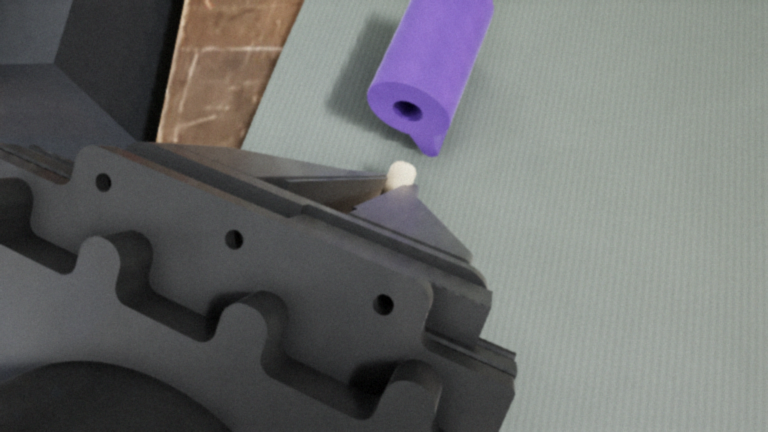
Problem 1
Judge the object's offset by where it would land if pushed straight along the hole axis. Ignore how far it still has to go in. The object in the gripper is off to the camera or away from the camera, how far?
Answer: Away from the camera, 7.8 mm.

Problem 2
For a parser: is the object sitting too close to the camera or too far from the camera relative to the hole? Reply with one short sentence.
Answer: It is too far from the camera.

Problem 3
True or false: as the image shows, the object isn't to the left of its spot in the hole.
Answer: True
